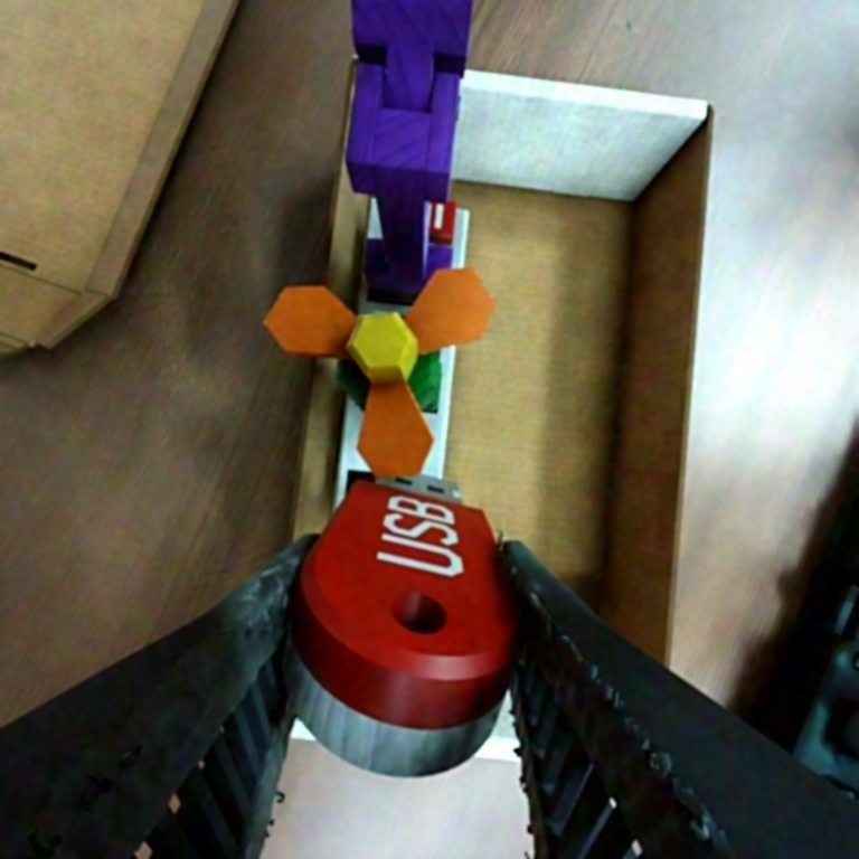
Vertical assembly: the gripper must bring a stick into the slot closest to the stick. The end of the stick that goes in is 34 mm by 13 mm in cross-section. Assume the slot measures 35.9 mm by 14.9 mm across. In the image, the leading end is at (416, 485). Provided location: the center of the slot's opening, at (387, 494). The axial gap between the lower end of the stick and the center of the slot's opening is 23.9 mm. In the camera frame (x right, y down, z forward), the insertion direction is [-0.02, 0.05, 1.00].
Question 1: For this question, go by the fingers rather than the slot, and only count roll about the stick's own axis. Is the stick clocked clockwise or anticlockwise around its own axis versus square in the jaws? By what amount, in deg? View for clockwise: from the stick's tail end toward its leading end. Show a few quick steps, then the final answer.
Across its leading end, its midline runs from (380, 476) to (452, 494)
Square in the fingers, that would run from (379, 484) to (454, 487)
So it's rolled about 12° clockwise
Final answer: 12° clockwise

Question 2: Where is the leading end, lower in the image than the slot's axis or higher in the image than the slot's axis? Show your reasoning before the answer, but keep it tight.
Leading end at (416, 485), slot at (387, 494)
Gap along the axis ≈ 23.9 mm
Pushed straight in, it lands at (417, 480)
Its miss has a component of 14.4 px toward the top of the picture
Scale that way ≈ 1.96 px/mm
Offset = 14.4 / 1.96 = 7.3 mm
Final answer: higher

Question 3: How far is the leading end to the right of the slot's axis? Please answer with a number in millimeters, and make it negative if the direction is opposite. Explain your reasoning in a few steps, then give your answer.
Leading end at (416, 485), slot at (387, 494)
Gap along the axis ≈ 23.9 mm
Pushed straight in, it lands at (417, 480)
Its miss has a component of 30.2 px to the right
Scale that way ≈ 1.95 px/mm
Offset = 30.2 / 1.95 = 15.5 mm
Final answer: +15.5

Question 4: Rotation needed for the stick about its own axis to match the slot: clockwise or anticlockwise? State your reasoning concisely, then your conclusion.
Across its leading end, its midline runs from (380, 476) to (452, 494)
Matched to the slot, that would run from (379, 481) to (453, 489)
So it's rolled about 9° clockwise
Final answer: anticlockwise

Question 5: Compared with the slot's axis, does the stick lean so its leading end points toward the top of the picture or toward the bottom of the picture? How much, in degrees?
13° up

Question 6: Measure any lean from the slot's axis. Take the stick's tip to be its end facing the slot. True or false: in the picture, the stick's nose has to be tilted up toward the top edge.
False

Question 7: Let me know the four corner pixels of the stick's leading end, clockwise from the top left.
(383, 463), (456, 481), (449, 507), (376, 489)

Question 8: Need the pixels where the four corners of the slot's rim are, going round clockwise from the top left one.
(351, 473), (426, 481), (423, 516), (347, 508)

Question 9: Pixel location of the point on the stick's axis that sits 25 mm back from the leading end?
(414, 507)

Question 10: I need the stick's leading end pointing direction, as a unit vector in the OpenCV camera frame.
[-0.01, -0.17, 0.98]

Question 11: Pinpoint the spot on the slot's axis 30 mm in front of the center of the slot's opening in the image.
(380, 504)

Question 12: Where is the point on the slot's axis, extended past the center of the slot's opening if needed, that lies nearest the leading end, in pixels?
(381, 502)

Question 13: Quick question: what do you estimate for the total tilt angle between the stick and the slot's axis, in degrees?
13
